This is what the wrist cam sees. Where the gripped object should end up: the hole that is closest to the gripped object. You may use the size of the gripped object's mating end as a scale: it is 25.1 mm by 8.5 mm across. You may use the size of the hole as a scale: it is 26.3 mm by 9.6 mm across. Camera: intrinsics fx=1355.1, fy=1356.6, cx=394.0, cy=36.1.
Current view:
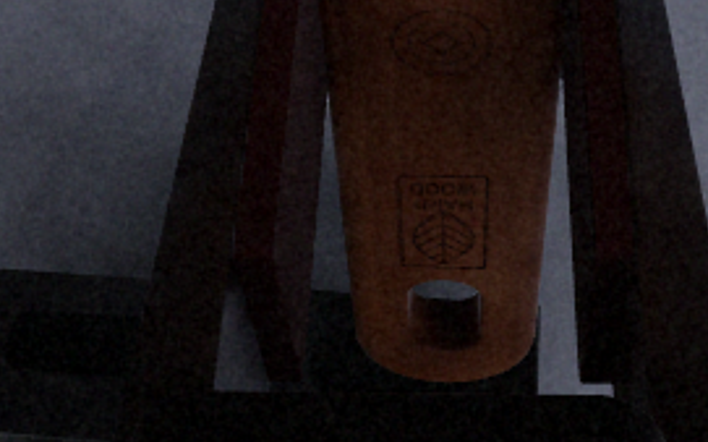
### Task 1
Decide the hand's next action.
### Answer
Tilt the gripped object's tail end 4 degrees to the near side, pivoting on its leading end. Roll it 3 degrees clockwise, as seen from its tail end. Move the gripped object 6.9 mm left. Then guide it straight in.
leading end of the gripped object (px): (445, 362)
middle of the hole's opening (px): (398, 366)
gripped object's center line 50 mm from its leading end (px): (443, 167)
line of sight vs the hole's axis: 23 degrees
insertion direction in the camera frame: [0.04, 0.59, 0.81]
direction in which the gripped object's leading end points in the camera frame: [0.03, 0.65, 0.76]
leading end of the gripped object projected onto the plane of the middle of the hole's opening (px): (445, 366)
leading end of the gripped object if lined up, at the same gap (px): (398, 361)
